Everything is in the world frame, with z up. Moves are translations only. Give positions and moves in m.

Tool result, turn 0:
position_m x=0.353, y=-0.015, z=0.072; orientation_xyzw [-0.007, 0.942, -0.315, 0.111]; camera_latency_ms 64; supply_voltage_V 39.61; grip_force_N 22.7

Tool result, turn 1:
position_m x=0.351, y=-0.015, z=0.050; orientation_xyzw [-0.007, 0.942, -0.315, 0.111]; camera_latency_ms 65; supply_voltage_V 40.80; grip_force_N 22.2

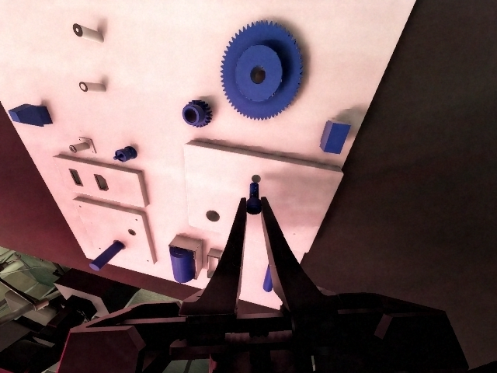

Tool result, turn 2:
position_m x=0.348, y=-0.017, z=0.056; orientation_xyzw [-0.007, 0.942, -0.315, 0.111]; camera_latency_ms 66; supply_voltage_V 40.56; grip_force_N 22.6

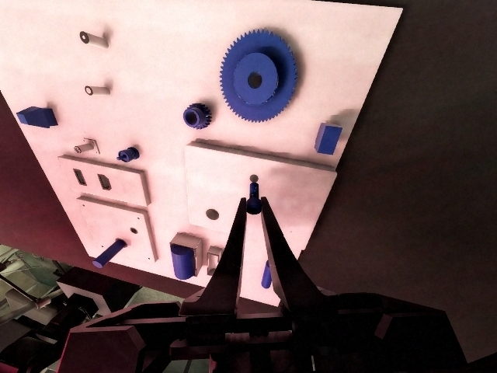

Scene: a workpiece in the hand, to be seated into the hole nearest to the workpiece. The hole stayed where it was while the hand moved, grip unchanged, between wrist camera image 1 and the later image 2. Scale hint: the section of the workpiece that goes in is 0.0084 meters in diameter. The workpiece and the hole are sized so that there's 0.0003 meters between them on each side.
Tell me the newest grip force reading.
22.6 N
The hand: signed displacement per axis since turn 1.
x=-0.003, y=-0.002, z=0.006
